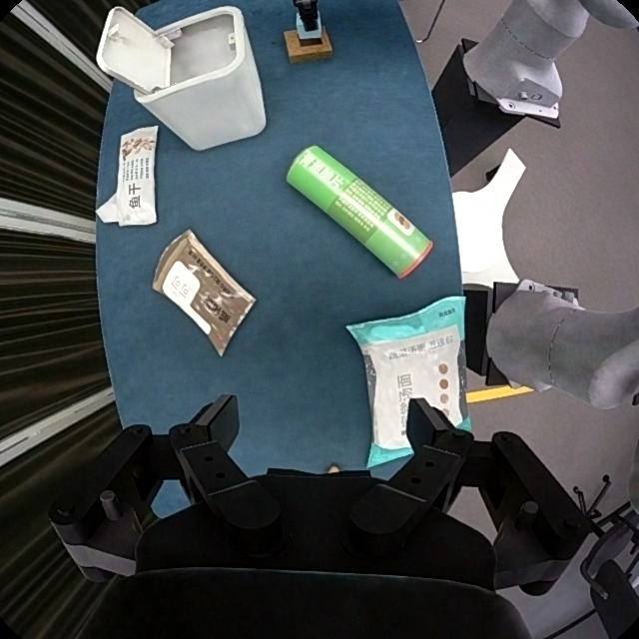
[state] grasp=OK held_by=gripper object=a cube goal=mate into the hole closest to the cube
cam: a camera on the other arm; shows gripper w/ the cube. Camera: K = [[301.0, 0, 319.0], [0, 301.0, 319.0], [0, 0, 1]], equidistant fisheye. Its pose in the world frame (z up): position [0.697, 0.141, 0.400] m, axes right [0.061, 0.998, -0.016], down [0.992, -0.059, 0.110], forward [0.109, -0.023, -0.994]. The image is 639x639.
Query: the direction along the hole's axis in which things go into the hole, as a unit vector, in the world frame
[0.00, 0.00, -1.00]
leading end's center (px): [310, 32]
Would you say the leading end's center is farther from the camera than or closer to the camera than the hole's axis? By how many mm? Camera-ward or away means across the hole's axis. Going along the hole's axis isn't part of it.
Can't tell exactly from this view: somewhere between 7.0 mm closer and 5.0 mm farther. I'd look again from closer, or from another side.
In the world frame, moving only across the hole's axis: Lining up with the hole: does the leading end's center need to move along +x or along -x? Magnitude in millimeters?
Can't tell exactly from this view: somewhere between 3.0 mm -x and 9.0 mm +x. A closer look or another angle would help.
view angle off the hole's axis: 47 degrees
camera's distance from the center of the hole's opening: 60.2 cm
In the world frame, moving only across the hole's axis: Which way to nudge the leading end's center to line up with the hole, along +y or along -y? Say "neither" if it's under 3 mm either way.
neither
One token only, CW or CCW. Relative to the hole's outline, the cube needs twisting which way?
CCW
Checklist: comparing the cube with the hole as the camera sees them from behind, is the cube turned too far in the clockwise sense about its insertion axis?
Yes
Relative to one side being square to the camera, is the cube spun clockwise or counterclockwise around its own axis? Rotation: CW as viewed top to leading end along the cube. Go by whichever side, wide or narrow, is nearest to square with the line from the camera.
clockwise
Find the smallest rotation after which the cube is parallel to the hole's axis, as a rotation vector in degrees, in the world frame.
[-5, -1, 0]
